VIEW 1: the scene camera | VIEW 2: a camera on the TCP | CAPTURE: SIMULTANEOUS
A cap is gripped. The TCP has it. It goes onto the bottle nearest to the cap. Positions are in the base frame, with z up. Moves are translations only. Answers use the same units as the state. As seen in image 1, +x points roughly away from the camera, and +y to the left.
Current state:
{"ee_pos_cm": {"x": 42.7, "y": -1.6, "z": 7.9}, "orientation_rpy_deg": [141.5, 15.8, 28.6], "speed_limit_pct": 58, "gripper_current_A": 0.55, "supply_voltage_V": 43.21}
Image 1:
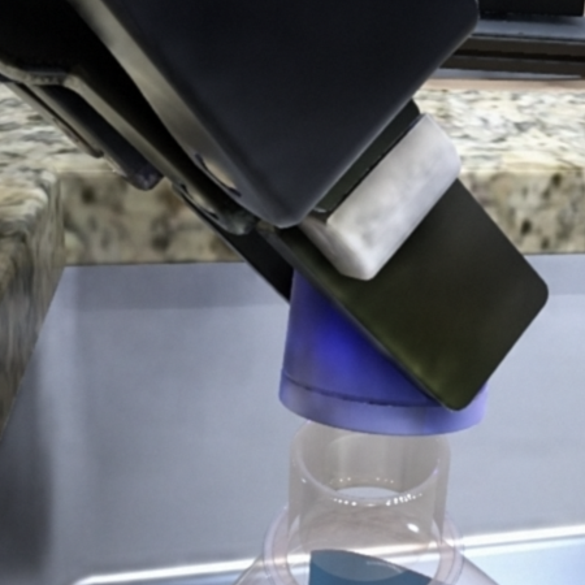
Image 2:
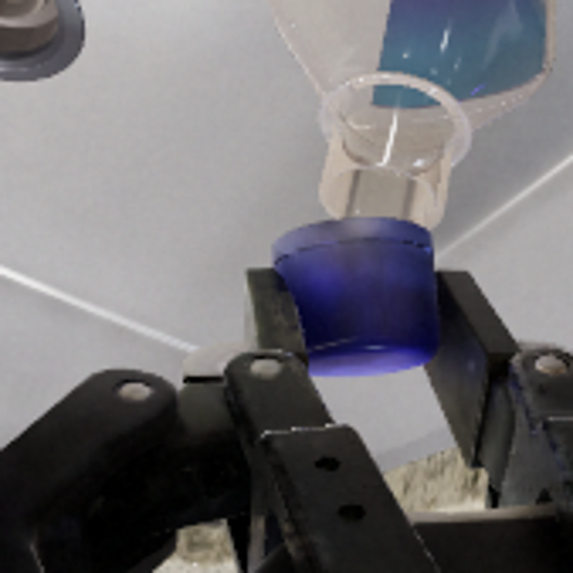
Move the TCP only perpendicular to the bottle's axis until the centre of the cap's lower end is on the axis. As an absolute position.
{"x": 43.1, "y": -1.5, "z": 7.9}
